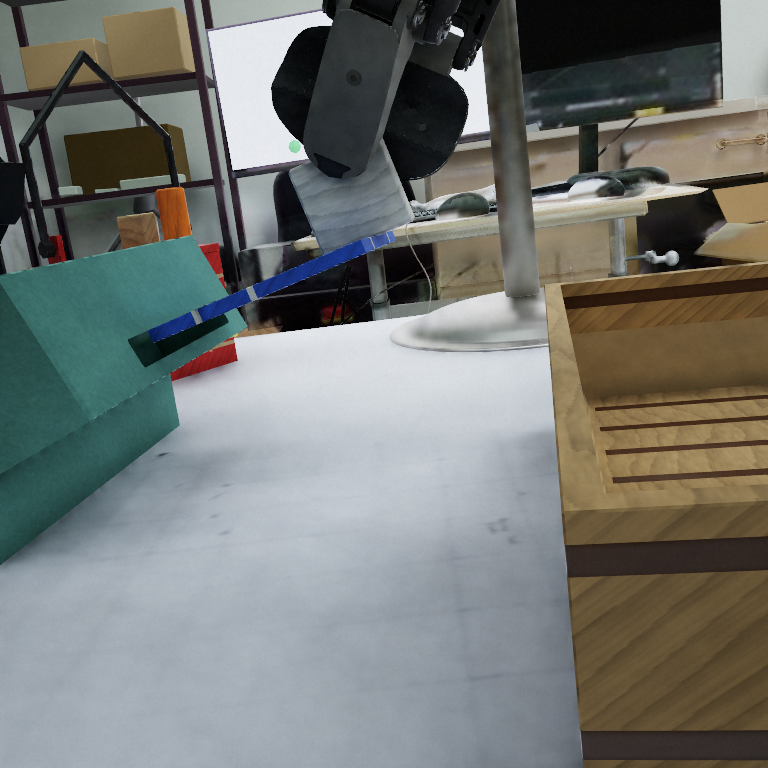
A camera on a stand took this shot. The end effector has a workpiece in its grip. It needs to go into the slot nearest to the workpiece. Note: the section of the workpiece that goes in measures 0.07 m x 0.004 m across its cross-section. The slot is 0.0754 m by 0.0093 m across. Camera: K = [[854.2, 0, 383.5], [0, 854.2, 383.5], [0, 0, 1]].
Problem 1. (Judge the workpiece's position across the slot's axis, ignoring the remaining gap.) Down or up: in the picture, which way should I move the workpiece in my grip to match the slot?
down
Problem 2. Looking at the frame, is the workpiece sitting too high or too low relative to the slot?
Too high
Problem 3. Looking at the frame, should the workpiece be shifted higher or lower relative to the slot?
Lower
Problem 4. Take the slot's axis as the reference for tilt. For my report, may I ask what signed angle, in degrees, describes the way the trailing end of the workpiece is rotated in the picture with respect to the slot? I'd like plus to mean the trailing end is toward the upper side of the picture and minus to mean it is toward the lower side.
-7°
